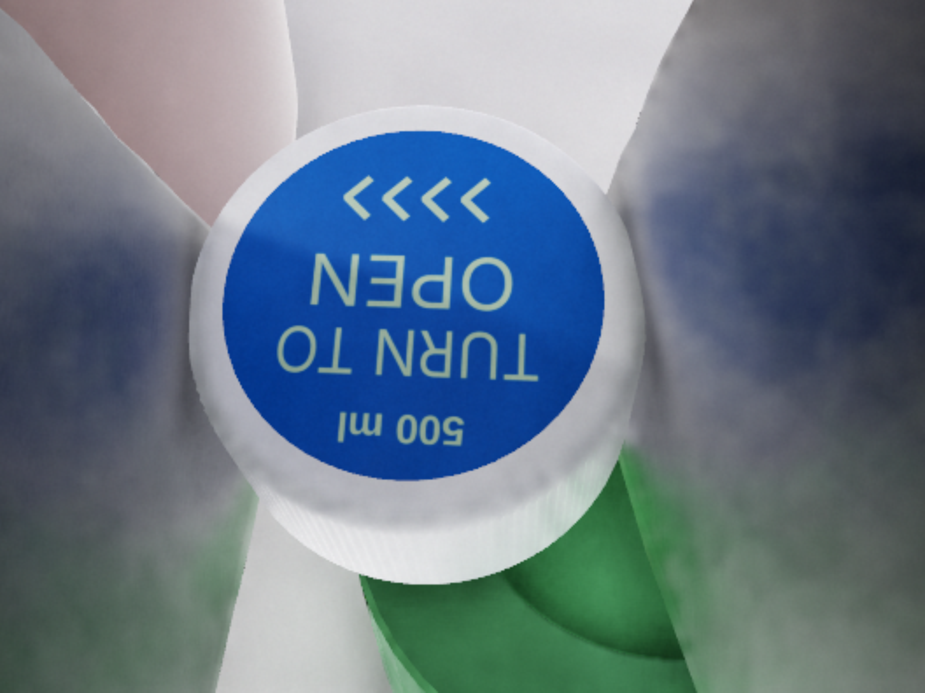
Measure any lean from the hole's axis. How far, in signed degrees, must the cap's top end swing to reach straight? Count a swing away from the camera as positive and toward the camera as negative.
+21°
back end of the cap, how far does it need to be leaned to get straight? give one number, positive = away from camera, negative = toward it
+21°
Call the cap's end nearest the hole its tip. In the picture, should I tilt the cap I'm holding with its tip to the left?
No
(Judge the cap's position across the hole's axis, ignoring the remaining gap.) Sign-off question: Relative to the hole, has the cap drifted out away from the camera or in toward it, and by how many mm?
In toward the camera, 2.0 mm
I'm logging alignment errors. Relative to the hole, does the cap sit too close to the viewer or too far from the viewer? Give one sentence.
It sits too close to the viewer.
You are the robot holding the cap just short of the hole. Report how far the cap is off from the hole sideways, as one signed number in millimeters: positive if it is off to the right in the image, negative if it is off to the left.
-18.0 mm
